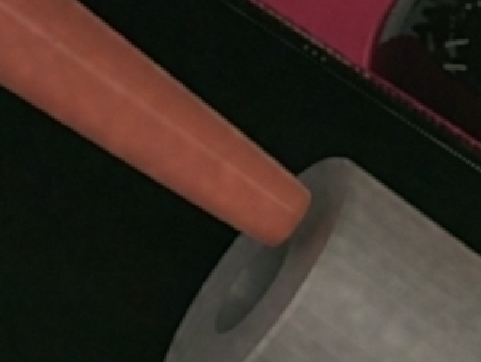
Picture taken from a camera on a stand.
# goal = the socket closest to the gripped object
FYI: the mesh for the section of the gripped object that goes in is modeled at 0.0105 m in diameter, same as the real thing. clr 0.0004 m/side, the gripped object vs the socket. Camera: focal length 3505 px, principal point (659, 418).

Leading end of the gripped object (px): (298, 225)
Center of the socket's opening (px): (252, 283)
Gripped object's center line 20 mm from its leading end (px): (122, 100)
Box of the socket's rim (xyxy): [215, 233, 290, 334]
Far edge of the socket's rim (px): (240, 273)
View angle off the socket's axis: 74.8°
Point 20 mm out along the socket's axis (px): (79, 160)
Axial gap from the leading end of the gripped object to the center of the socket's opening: 1.0 mm
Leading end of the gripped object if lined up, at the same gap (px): (244, 277)
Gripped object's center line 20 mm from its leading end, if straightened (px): (124, 98)
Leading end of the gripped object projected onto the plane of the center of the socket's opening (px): (307, 231)
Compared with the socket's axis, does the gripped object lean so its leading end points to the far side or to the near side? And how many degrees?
0.6° to the near side
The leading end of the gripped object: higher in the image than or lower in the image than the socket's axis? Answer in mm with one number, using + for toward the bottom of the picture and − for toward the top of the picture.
-6.9
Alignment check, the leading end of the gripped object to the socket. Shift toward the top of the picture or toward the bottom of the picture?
Down
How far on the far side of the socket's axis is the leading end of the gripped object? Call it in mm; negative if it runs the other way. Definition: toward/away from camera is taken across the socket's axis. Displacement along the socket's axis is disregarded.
-4.7
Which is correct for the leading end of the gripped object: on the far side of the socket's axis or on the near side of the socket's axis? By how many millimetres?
4.7 mm to the near side
